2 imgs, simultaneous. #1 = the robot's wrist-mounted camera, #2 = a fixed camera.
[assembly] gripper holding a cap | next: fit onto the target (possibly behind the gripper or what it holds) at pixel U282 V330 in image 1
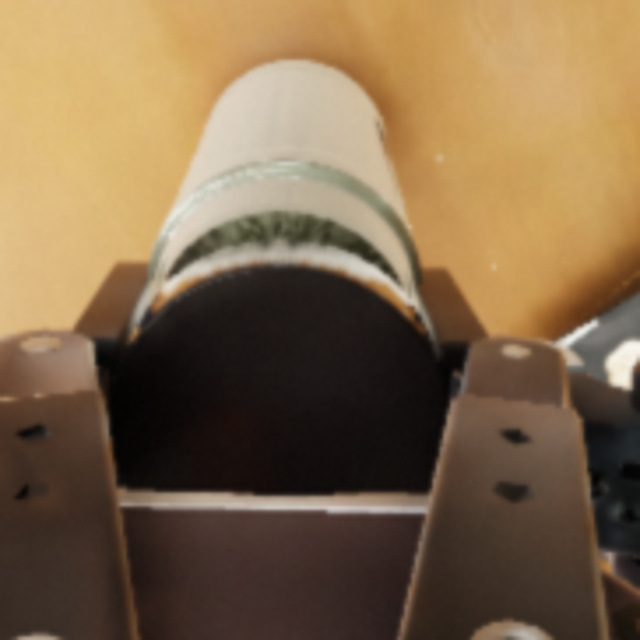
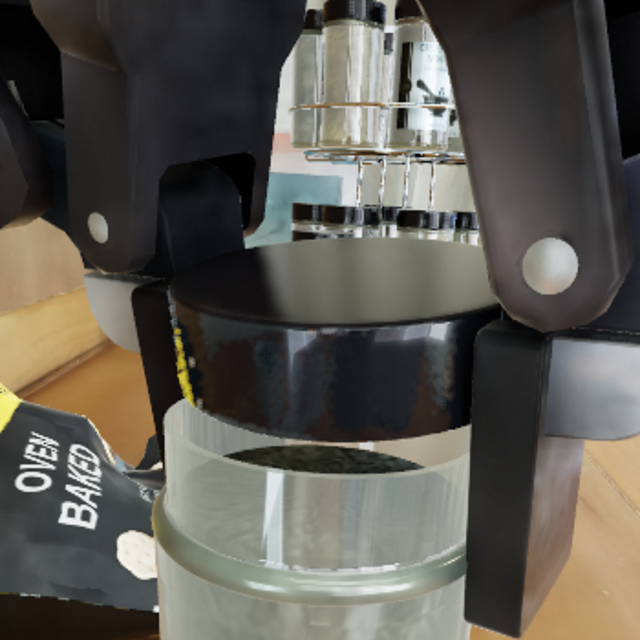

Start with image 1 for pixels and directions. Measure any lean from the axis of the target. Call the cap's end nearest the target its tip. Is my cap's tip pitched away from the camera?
Yes.

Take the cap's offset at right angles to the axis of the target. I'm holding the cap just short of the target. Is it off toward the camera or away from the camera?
It's off away from the camera.

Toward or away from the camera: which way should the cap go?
Toward the camera

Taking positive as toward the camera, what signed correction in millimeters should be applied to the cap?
+6.3 mm
